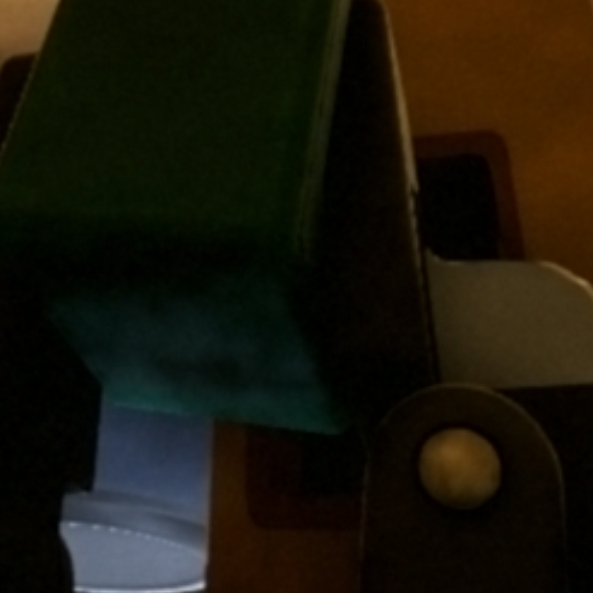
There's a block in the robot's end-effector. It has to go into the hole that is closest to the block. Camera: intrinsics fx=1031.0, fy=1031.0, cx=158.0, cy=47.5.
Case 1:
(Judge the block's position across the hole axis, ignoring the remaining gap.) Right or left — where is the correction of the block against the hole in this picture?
Right
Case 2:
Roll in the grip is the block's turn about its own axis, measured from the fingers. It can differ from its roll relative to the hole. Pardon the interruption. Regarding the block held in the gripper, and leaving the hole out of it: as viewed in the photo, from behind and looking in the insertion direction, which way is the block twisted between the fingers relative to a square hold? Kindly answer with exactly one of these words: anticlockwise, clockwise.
clockwise
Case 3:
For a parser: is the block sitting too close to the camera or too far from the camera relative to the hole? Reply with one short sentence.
It is too far from the camera.
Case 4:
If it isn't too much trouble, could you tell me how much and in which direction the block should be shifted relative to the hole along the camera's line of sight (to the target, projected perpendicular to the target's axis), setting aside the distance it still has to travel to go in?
5.4 mm toward the camera
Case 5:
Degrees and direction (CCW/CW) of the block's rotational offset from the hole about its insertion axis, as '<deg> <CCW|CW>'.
8.7 CW
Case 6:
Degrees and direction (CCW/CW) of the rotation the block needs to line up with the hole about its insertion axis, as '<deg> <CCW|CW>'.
8.7 CCW
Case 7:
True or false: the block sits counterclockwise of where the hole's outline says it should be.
False.
